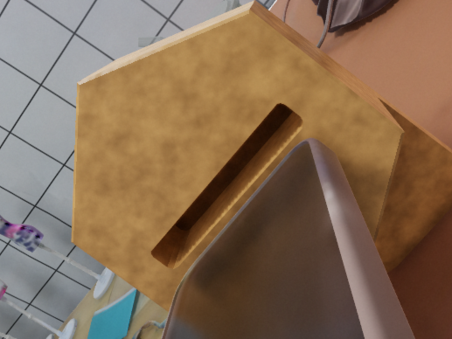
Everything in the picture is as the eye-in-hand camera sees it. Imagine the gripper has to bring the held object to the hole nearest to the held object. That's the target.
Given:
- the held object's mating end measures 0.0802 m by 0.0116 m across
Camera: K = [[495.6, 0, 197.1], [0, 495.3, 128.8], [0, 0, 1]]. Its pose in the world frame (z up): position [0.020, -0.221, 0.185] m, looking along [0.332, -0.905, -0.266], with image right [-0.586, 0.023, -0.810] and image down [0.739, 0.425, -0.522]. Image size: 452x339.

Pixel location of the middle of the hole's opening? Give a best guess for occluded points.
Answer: (222, 192)
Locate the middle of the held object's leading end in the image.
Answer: (251, 216)
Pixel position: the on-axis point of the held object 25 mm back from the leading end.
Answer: (249, 251)
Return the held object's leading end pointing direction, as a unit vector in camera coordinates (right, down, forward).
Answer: [0.13, -0.27, 0.95]
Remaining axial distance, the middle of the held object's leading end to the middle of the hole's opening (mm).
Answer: 3.1 mm
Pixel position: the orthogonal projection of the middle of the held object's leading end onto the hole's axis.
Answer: (221, 196)
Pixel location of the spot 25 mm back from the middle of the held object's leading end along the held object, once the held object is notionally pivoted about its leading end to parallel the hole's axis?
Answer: (247, 253)
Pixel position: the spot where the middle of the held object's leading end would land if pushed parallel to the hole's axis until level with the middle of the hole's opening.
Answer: (251, 213)
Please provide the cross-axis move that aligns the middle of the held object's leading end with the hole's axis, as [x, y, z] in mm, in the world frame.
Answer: [0.4, -2.8, 13.0]
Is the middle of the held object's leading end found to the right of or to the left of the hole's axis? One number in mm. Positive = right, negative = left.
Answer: 11.8
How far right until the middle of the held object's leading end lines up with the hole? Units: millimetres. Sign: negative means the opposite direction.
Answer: -11.8
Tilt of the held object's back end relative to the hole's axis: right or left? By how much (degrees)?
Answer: 1° right
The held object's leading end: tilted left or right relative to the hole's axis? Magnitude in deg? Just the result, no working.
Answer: 1° left
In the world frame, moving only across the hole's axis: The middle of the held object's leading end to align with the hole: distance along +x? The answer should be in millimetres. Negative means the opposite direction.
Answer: 0.4
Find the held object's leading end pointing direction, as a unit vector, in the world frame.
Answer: [0.04, -0.98, -0.22]
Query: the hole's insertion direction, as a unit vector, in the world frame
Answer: [0.00, -0.98, -0.21]
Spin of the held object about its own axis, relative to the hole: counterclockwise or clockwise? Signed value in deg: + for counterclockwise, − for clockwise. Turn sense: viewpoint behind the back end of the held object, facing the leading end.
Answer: 1
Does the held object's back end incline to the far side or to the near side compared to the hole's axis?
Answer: near side
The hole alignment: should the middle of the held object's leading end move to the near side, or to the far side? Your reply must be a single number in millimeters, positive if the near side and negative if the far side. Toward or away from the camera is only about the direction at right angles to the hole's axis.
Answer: 6.2
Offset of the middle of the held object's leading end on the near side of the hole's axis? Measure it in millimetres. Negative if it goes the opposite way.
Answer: -6.2
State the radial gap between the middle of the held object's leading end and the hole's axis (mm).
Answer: 13.3
